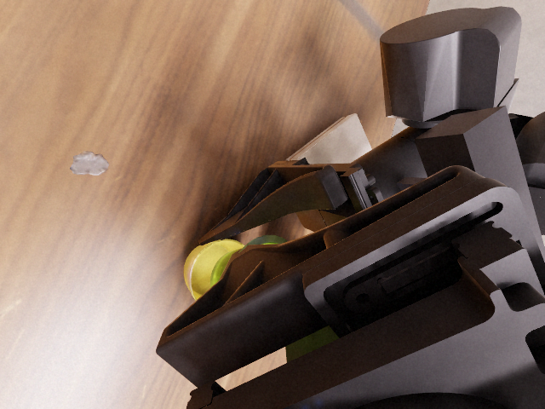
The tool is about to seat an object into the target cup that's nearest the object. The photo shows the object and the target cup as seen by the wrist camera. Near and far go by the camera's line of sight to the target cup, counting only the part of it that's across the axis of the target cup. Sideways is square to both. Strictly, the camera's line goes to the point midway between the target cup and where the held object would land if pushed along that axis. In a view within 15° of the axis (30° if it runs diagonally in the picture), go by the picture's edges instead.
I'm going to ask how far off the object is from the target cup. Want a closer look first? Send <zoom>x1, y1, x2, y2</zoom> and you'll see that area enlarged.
<zoom>150, 200, 290, 340</zoom>
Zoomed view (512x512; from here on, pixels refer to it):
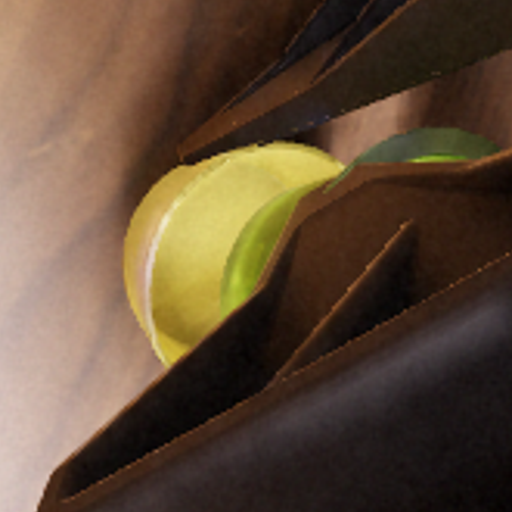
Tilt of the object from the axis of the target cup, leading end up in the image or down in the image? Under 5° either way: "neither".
Down
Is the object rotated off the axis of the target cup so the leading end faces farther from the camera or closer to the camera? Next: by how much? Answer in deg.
Closer, 4°
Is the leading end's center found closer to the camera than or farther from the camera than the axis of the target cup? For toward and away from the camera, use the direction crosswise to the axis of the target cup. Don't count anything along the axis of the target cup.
Closer
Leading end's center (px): (314, 294)
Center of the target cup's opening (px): (273, 276)
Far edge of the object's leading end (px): (394, 329)
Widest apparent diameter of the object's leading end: 229 px
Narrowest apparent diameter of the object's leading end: 182 px
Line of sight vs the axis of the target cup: 27°
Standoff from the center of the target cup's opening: 22.2 mm
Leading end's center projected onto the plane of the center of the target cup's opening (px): (263, 271)
